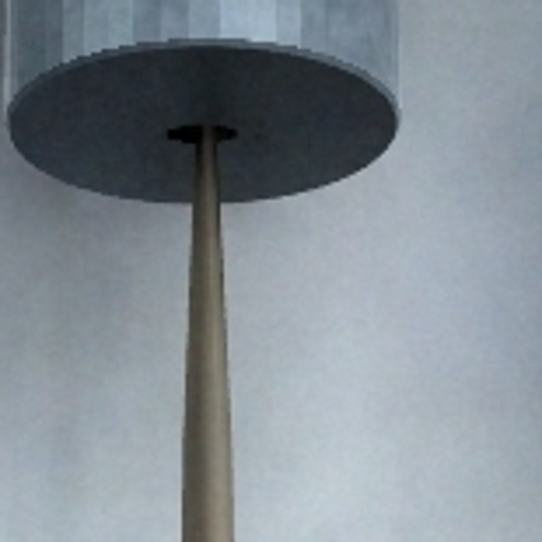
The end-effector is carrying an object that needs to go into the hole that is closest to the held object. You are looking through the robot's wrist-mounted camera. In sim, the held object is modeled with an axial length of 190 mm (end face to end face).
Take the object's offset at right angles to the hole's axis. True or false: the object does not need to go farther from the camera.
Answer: False
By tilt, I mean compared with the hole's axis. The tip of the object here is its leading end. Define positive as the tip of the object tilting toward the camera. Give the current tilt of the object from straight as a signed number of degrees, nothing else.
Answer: 5
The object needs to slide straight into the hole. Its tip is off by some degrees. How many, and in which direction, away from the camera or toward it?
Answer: 5 degrees, toward the camera.
